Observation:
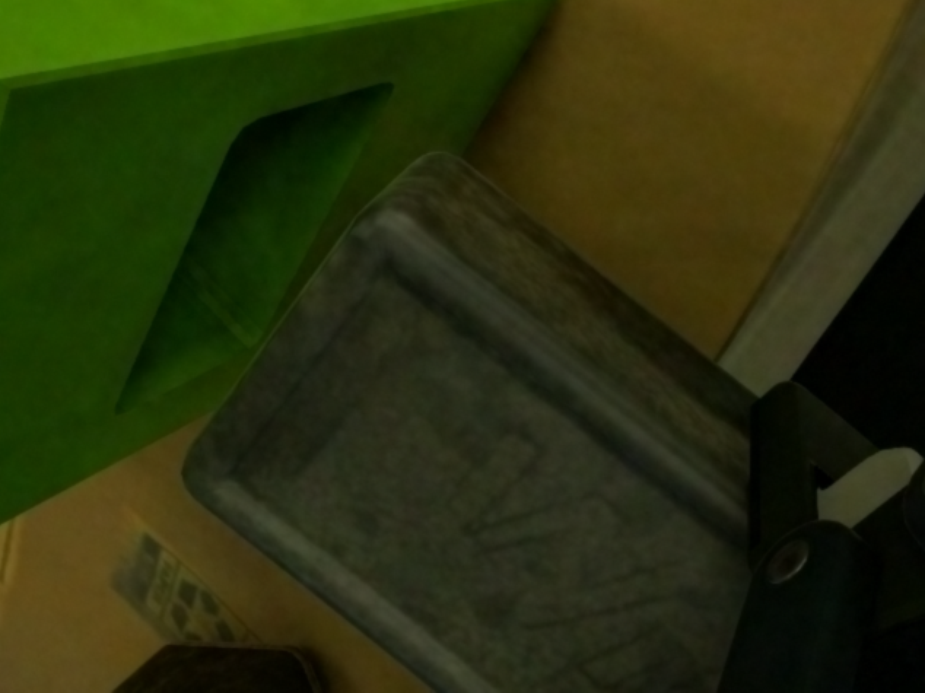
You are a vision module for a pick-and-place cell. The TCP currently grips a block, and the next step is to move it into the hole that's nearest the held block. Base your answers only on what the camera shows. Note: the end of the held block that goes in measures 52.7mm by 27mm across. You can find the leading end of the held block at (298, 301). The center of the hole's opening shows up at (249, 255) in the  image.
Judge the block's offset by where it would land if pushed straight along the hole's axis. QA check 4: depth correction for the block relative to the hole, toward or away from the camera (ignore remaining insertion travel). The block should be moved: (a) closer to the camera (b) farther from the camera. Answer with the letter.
b
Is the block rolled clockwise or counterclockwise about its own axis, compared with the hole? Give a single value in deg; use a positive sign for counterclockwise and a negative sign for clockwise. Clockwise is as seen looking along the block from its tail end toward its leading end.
-11
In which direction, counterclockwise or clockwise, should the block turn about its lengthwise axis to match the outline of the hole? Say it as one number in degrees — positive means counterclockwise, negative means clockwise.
11
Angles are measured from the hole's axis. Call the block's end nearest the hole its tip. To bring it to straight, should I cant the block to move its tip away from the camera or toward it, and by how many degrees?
Tip away from the camera, 16°
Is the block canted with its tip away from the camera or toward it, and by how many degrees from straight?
Tip toward the camera, 16°
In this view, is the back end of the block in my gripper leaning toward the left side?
No
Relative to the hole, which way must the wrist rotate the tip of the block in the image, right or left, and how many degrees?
Right, 7 degrees
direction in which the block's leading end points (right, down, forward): [-0.78, -0.63, -0.02]
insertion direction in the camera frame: [-0.69, -0.67, 0.27]
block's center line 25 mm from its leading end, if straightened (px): (429, 435)
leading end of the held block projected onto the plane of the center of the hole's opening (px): (244, 246)
